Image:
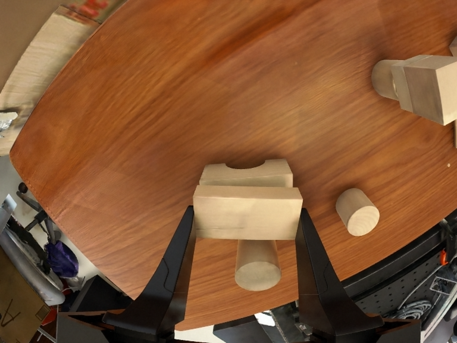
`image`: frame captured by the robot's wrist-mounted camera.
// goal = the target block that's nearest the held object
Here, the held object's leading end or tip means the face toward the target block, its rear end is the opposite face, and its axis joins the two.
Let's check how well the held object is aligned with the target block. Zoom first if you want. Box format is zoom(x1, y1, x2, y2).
zoom(130, 130, 300, 300)
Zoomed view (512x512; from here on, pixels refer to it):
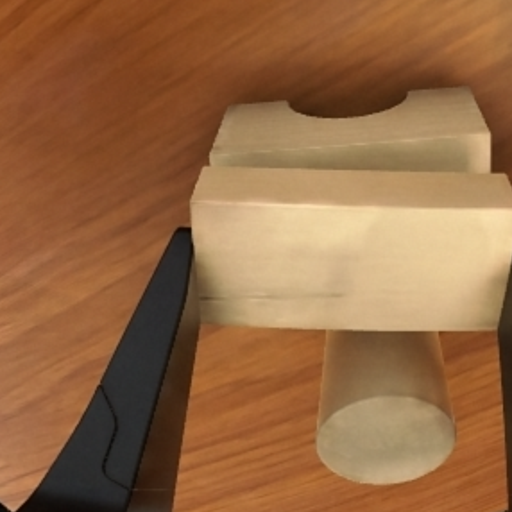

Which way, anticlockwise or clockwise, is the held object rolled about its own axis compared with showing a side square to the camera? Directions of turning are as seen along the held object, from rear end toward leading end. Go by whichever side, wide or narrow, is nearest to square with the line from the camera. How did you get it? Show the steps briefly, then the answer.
Across its leading end, its midline runs from (206, 227) to (496, 233)
Square to the camera, that would run from (207, 236) to (497, 224)
So it's rolled about 4° clockwise
Final answer: clockwise

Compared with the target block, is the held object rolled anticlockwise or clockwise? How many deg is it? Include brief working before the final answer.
Across its leading end, its midline runs from (206, 227) to (496, 233)
Matched to the target block, that would run from (208, 241) to (497, 219)
So it's rolled about 7° clockwise
Final answer: clockwise, 7 degrees

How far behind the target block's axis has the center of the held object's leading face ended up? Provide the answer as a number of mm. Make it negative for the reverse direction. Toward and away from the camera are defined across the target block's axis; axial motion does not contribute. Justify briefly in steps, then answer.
Leading end at (352, 232), target block at (353, 205)
Gap along the axis ≈ 11.8 mm
Pushed straight on, it lands at (352, 203)
Its miss has a component of 2.0 px toward the viewer
Scale that way ≈ 3.92 px/mm
Offset = 2.0 / 3.92 = 0.5 mm
Final answer: -0.5

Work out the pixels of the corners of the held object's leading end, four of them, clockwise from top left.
(202, 164), (506, 172), (486, 289), (210, 283)

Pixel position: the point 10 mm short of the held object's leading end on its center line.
(353, 260)

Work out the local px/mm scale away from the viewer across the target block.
3.9

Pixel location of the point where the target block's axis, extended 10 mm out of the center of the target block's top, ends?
(354, 229)

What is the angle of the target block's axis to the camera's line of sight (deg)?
30 degrees
